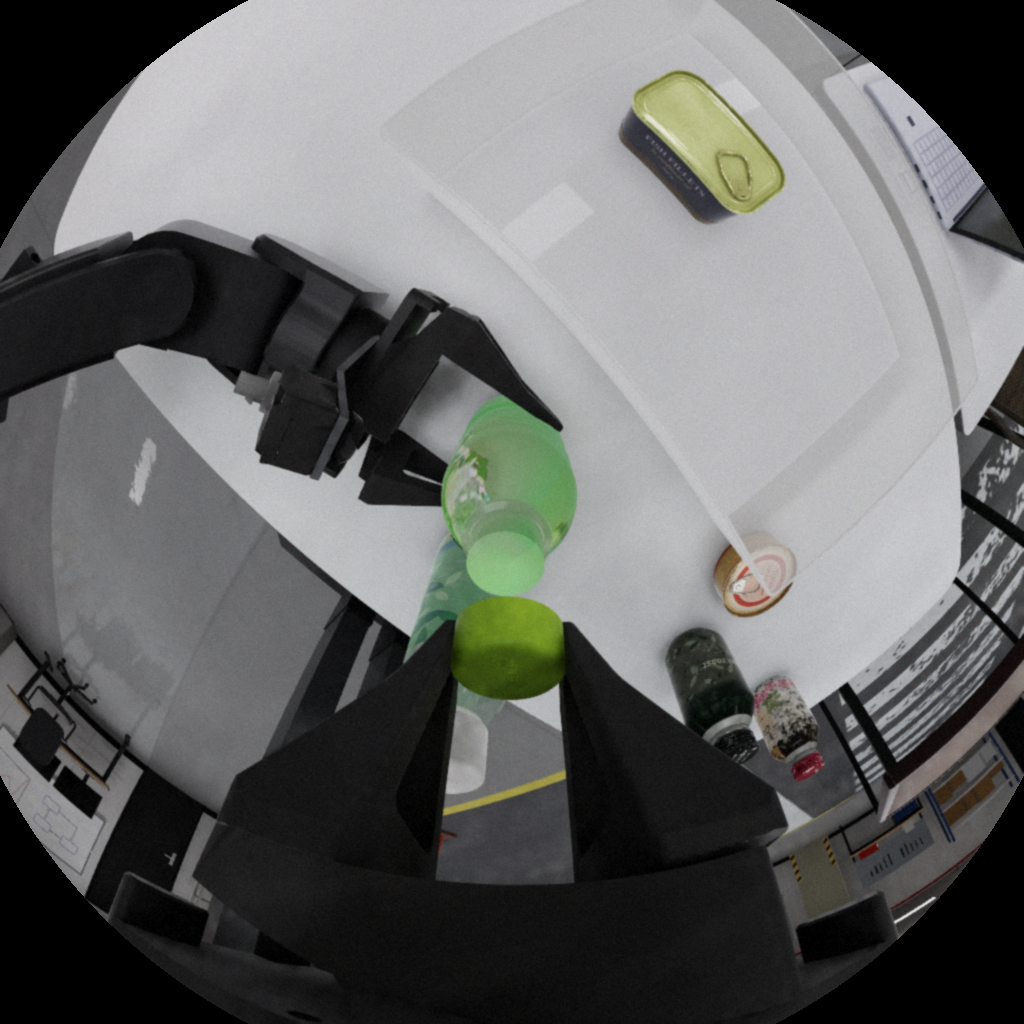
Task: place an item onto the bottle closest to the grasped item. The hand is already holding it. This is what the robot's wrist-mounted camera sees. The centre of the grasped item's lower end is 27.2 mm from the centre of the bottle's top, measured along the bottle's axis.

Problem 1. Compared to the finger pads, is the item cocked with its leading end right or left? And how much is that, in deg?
Right, 1°

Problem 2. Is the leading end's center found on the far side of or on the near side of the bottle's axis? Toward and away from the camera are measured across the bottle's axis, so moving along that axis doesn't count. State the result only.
Far side

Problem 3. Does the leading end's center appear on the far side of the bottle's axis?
Yes

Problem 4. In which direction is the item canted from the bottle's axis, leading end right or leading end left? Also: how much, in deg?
Right, 1°

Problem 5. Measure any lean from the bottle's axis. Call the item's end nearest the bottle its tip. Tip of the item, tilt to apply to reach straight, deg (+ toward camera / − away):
-8°
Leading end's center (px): x=509, y=633
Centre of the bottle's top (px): x=505, y=565
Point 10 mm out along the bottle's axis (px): x=504, y=583
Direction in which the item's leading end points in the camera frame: [0.03, -0.56, 0.83]
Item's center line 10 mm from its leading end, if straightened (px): x=508, y=660
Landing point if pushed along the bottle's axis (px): x=510, y=576
